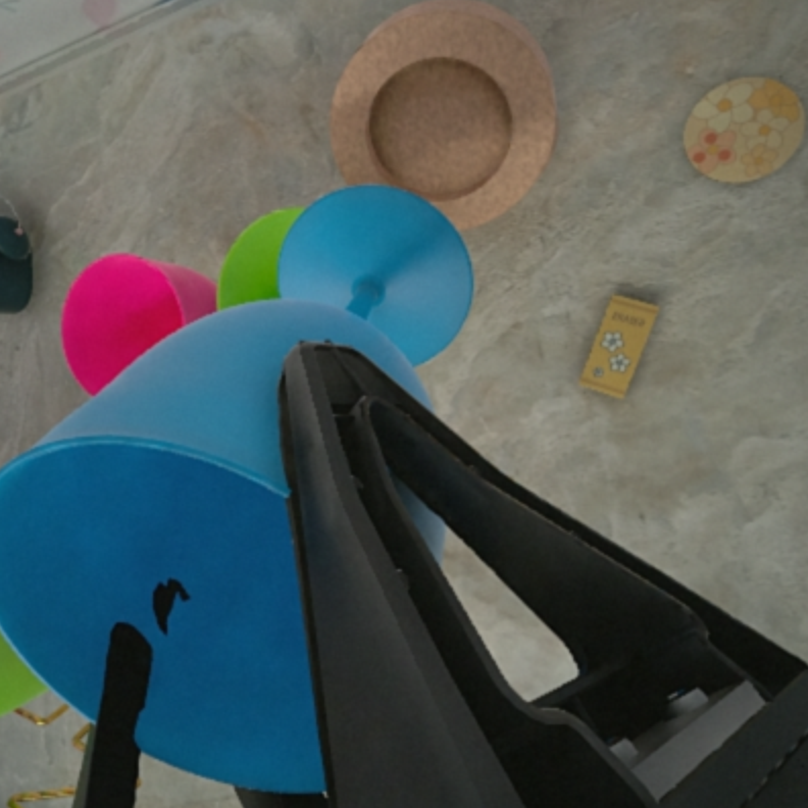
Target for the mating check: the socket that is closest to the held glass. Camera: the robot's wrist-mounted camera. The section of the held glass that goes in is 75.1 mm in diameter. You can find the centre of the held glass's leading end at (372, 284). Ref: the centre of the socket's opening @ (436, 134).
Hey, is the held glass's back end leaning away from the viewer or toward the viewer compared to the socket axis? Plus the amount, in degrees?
Toward, 13°

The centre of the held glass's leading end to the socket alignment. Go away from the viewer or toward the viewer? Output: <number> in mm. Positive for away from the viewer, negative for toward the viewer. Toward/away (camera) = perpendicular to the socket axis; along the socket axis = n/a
2

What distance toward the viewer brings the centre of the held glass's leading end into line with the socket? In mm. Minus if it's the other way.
-2
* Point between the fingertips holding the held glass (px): (217, 494)
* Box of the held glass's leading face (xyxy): [278, 184, 473, 371]
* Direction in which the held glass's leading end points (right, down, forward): [0.28, -0.48, 0.83]
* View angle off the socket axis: 23°

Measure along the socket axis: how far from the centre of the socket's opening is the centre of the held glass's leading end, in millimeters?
Can't tell exactly at this size: roughly 124 to 164 mm. A closer look would help.
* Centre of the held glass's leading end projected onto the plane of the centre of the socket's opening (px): (425, 128)
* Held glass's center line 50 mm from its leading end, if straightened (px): (342, 370)
